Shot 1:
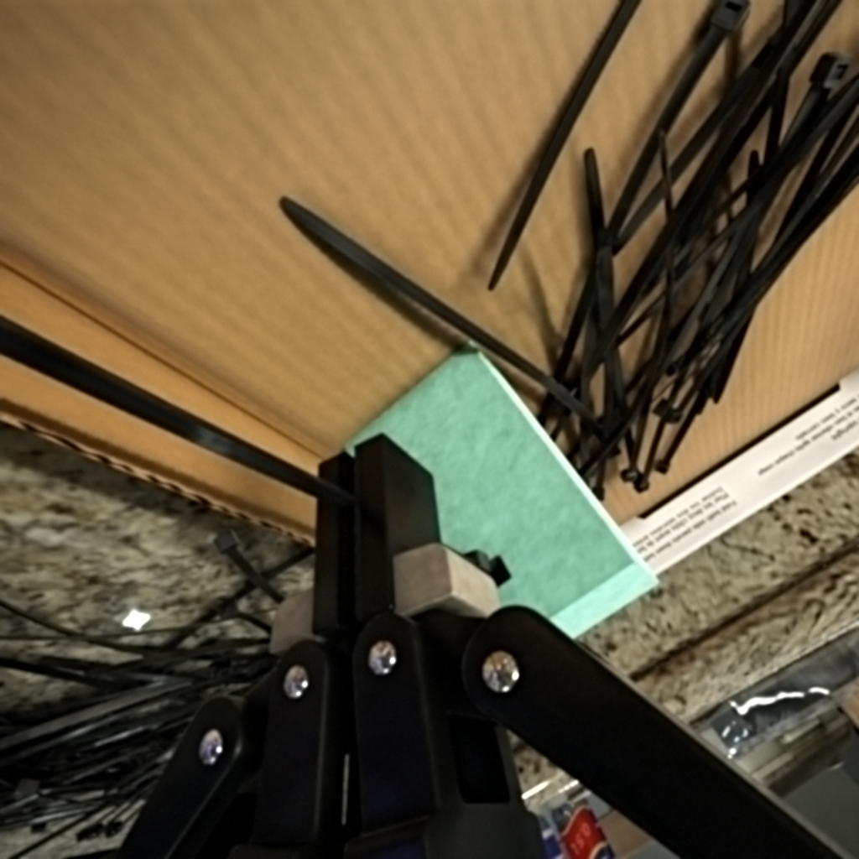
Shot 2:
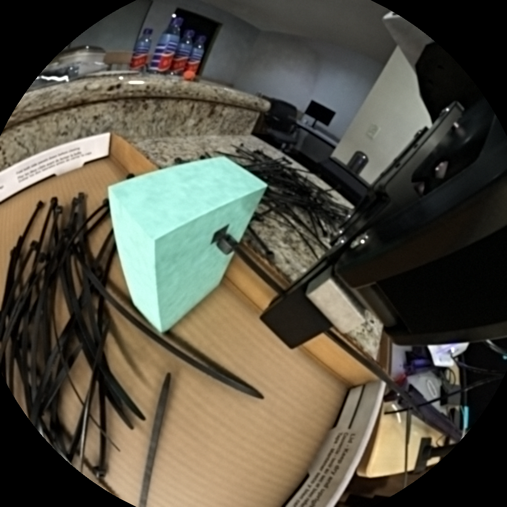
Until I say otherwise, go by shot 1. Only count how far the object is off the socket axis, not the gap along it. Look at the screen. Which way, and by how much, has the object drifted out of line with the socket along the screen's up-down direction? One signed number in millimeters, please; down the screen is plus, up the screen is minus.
-0.6 mm
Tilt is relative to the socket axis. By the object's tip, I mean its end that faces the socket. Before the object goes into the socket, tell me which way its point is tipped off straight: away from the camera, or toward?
Toward
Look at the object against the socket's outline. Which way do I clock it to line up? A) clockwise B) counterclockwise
B
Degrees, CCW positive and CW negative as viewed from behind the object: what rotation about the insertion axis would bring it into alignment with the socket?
16°
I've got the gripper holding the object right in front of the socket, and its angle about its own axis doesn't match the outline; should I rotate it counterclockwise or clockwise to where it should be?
Rotate it 16° counterclockwise.
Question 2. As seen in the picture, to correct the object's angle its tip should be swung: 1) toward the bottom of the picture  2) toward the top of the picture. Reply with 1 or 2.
2
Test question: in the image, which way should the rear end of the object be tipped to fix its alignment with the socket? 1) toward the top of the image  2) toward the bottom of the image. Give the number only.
2
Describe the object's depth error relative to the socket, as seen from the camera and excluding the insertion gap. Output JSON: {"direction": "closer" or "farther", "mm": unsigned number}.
{"direction": "farther", "mm": 3.5}
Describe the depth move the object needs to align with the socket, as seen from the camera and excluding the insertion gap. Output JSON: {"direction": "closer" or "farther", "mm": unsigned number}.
{"direction": "closer", "mm": 3.5}
